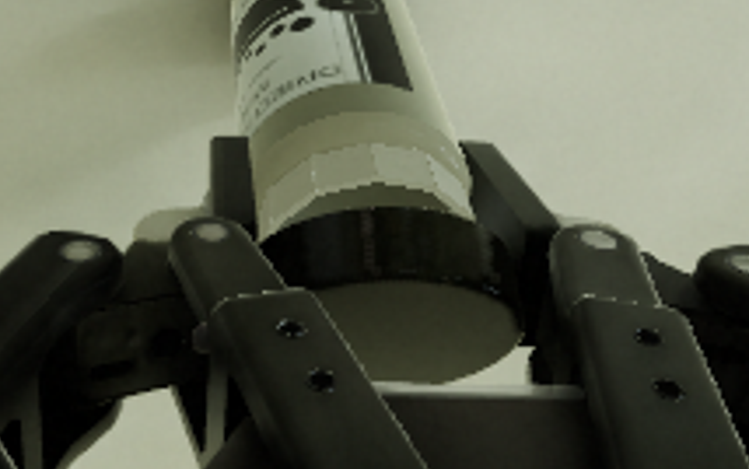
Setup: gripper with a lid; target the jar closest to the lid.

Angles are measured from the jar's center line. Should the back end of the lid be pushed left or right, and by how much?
Right, 5°

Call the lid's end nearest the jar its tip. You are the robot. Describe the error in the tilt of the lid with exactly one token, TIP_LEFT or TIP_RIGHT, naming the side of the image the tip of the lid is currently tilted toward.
TIP_RIGHT

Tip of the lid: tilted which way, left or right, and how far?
5° to the right

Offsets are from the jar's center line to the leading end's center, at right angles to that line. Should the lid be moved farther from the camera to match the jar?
Yes

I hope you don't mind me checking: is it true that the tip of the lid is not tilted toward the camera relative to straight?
No

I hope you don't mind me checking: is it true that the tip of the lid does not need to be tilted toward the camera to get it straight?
Yes

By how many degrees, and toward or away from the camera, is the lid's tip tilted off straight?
14 degrees, toward the camera.
